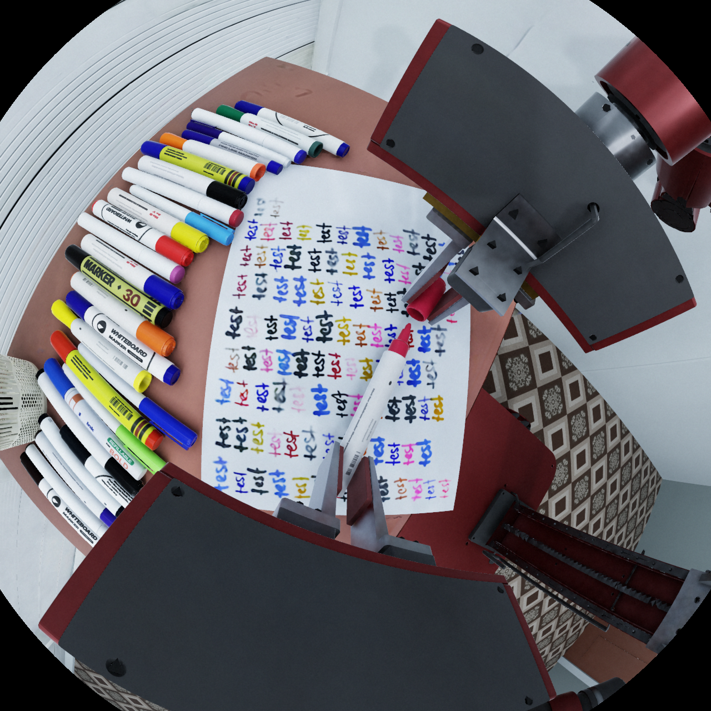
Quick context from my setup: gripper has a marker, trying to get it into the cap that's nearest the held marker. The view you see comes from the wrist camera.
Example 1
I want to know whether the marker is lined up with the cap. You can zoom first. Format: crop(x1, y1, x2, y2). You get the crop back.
crop(360, 260, 460, 360)
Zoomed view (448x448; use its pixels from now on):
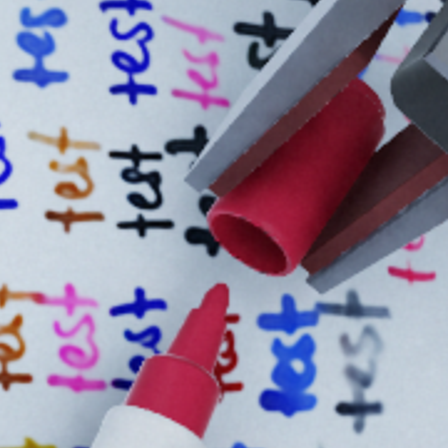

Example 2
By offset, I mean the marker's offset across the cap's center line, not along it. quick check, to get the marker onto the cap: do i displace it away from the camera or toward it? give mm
toward the camera, 4.9 mm

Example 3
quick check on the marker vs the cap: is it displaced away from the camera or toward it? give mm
away from the camera, 4.9 mm

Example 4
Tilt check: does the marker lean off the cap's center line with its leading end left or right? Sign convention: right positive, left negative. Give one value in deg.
-10

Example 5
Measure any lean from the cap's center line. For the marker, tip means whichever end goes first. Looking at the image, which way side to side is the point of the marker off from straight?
Left

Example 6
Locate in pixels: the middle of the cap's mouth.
[249, 244]

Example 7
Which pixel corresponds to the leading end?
[224, 282]

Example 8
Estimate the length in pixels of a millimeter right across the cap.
6.4

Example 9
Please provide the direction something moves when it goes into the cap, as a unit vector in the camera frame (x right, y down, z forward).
[0.59, -0.79, 0.19]

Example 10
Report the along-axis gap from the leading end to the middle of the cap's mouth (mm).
5.7 mm

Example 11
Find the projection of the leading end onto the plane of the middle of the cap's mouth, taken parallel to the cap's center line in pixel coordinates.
[243, 255]
